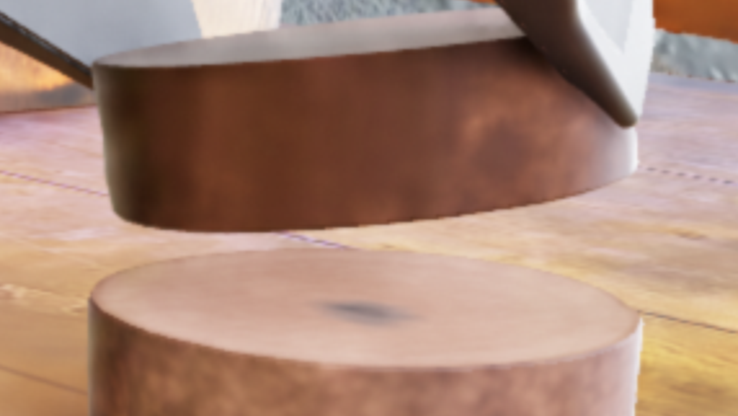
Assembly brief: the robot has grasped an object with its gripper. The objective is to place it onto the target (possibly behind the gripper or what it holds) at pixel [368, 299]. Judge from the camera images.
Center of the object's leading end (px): [379, 183]
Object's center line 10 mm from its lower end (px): [371, 103]
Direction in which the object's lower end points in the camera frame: [0.09, 0.98, 0.20]
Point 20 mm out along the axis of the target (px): [377, 141]
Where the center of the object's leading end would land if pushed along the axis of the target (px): [372, 298]
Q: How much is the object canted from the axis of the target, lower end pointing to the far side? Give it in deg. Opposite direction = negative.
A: -1
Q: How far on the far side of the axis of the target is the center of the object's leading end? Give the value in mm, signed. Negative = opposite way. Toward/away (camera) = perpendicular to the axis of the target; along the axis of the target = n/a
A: 1
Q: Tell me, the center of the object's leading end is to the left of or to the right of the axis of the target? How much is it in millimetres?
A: 1 mm right
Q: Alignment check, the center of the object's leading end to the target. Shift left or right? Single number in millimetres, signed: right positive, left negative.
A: -1
